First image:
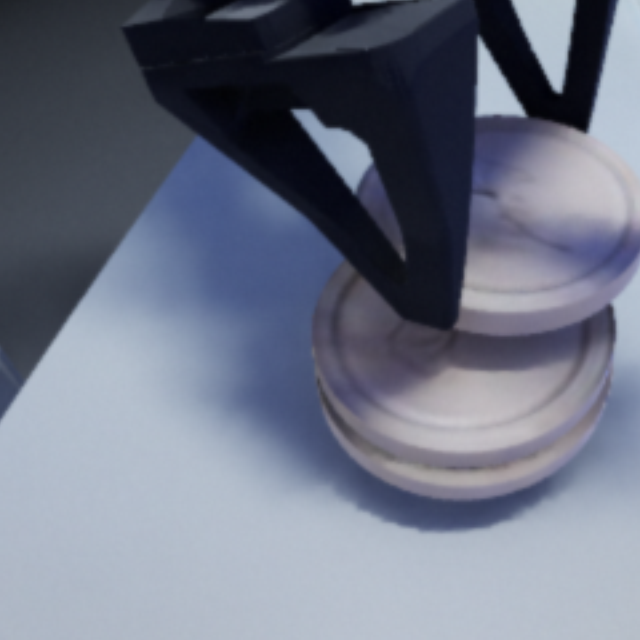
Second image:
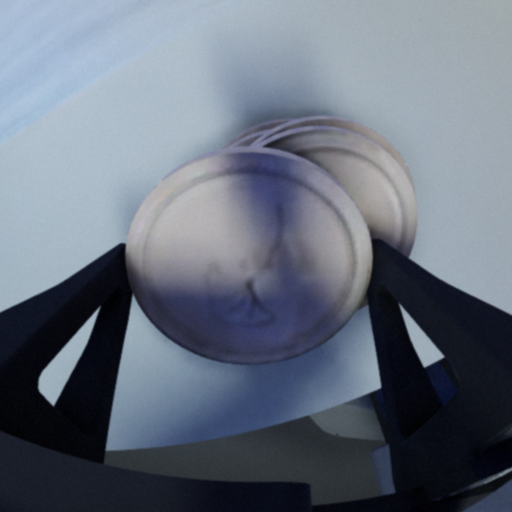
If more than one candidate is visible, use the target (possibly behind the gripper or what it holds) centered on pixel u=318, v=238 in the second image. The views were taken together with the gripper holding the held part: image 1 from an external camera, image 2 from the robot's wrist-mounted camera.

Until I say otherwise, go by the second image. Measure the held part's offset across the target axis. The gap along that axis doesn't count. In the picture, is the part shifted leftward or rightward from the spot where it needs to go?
It's shifted leftward.
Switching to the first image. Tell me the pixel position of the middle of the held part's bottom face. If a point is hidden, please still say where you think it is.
(501,220)
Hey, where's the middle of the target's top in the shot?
(464,313)
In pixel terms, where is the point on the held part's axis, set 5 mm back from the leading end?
(501,206)
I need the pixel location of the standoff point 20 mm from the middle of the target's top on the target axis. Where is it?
(466,258)
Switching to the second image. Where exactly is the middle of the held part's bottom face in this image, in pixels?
(248,263)
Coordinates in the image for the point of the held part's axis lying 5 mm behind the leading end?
(248,271)
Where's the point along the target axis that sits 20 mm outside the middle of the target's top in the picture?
(329,265)
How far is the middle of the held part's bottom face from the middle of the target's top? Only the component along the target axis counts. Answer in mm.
10.8 mm
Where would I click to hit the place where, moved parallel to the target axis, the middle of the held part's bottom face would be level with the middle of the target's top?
(248,249)
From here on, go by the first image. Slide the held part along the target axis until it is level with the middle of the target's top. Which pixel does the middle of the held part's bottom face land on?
(499,249)
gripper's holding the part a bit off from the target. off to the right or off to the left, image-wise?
to the right
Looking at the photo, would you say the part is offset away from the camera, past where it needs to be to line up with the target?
Yes
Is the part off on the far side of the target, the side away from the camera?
Yes
